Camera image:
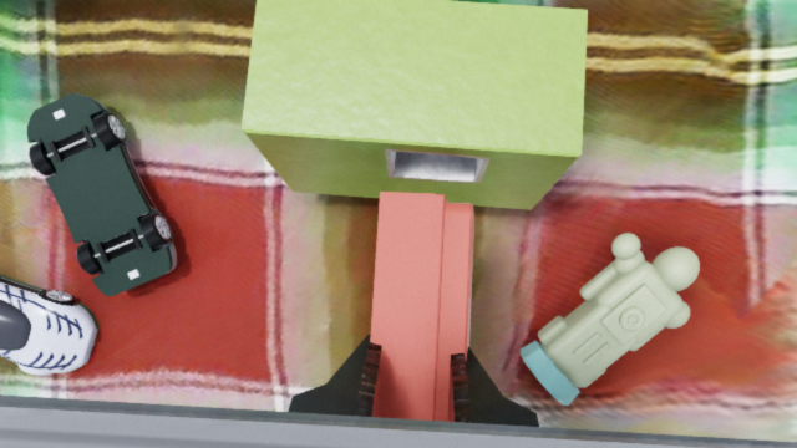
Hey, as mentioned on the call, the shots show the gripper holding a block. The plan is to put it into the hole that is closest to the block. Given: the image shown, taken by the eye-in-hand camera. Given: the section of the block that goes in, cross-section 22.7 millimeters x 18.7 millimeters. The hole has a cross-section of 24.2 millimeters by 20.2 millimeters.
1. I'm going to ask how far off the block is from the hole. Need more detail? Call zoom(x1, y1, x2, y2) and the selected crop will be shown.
zoom(170, 48, 570, 448)
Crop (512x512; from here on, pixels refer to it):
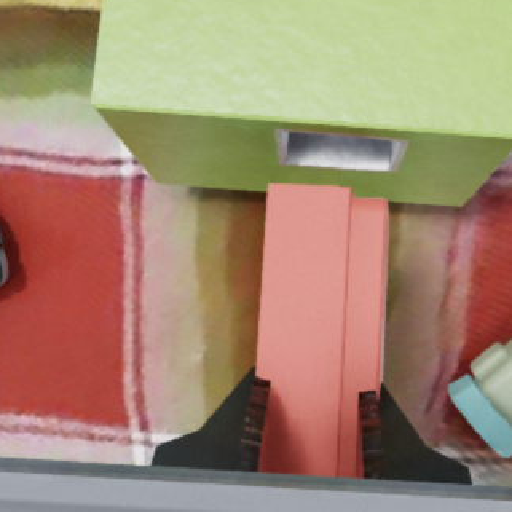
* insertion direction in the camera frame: [0.08, -0.98, 0.16]
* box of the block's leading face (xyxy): [268, 184, 389, 213]
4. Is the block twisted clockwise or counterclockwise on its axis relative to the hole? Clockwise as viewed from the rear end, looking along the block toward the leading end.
counterclockwise
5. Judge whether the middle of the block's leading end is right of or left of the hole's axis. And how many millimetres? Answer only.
left, 0.5 mm
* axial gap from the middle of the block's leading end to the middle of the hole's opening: 10.6 mm
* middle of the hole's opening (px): (339, 153)
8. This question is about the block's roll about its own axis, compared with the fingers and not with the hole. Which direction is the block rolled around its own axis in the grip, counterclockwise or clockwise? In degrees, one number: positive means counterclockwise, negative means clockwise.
6
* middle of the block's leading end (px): (332, 200)
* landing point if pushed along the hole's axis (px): (337, 138)
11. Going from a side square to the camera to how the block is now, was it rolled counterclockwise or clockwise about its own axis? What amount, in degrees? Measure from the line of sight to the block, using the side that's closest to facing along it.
counterclockwise, 5 deg
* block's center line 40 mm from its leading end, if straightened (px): (314, 443)
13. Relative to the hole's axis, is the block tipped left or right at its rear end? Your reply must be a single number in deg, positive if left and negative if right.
-1
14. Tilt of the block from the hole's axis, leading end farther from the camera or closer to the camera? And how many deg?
farther, 1 deg
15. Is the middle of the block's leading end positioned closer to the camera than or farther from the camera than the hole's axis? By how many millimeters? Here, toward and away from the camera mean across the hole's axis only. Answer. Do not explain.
closer, 10.0 mm
